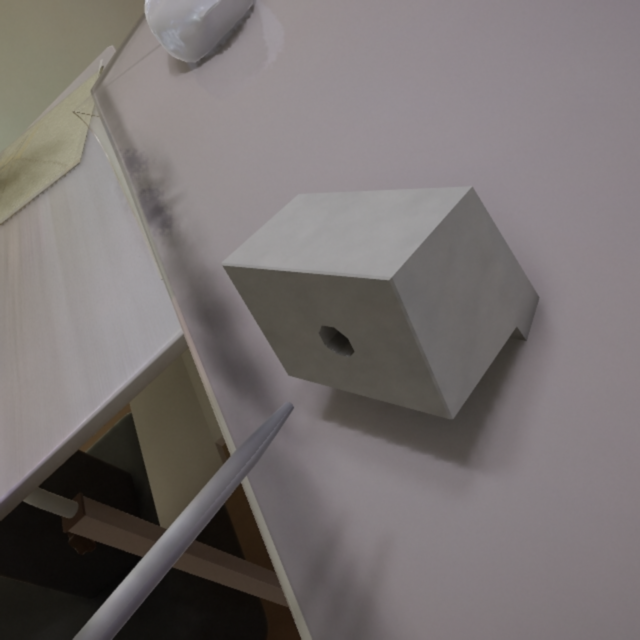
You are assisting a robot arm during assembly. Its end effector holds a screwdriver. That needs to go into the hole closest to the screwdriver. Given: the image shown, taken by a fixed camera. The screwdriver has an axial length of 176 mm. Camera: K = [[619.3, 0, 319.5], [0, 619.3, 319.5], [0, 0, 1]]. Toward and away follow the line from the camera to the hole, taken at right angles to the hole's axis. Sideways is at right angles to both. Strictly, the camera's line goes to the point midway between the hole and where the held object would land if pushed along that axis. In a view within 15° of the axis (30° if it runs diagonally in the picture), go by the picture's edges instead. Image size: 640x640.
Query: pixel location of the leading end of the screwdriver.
[290, 404]
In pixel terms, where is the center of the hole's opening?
[336, 342]
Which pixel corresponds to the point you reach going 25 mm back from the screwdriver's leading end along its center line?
[228, 479]
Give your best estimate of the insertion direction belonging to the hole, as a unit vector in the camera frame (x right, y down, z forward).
[0.60, -0.64, 0.48]
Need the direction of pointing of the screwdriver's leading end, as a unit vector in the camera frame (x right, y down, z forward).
[0.56, -0.64, 0.53]
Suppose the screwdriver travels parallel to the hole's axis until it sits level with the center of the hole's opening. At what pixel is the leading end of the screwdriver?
[346, 340]
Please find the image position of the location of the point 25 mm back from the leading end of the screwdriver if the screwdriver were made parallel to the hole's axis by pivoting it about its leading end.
[225, 478]
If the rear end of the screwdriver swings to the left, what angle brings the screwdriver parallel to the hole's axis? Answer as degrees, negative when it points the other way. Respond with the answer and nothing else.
1
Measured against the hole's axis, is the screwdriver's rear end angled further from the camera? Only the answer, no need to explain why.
No
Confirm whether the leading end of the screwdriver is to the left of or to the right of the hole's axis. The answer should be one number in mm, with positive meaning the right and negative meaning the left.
1.8
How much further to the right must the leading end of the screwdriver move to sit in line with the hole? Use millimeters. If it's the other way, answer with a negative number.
-1.8
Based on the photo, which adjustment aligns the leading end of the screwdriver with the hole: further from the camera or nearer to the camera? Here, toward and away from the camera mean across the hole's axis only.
Further
